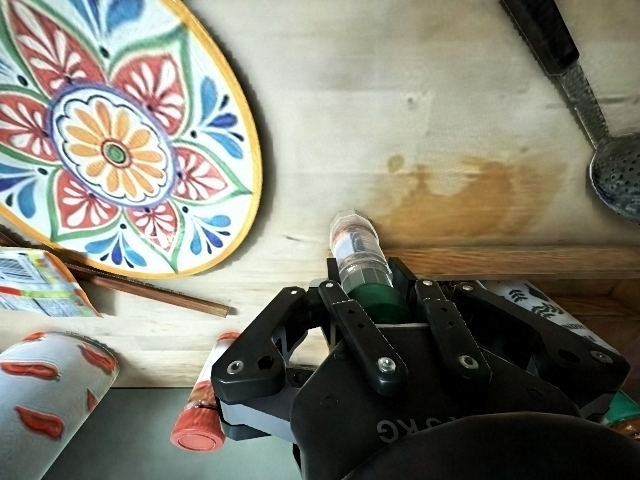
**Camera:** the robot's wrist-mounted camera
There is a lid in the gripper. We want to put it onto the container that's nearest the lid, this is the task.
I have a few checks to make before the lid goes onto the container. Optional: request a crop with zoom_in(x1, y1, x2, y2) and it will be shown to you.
zoom_in(310, 230, 430, 350)
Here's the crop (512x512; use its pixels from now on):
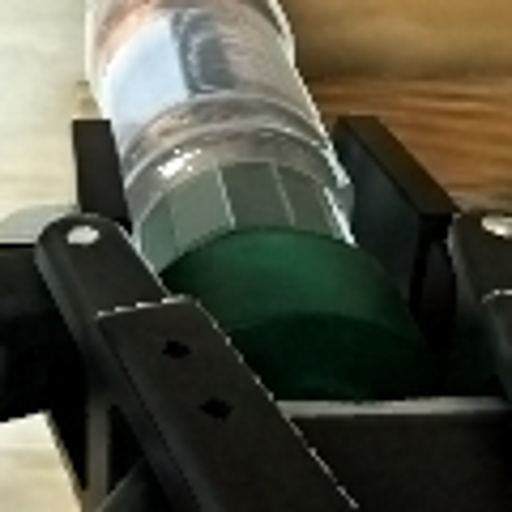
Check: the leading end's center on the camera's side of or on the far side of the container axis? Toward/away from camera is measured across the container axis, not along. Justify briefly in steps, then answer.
Leading end at (263, 333), container at (256, 306)
Gap along the axis ≈ 7.5 mm
Pushed straight on, it lands at (252, 296)
Its miss has a component of 11.4 px towards the camera
Scale that way ≈ 4.84 px/mm
Offset = 11.4 / 4.84 = 2.4 mm
Answer: Camera's side
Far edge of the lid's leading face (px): (288, 421)
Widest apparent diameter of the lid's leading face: 280 px
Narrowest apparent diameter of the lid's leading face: 195 px
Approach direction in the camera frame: [-0.01, -0.48, 0.87]
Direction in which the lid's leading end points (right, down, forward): [0.00, -0.50, 0.87]
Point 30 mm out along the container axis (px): (306, 481)
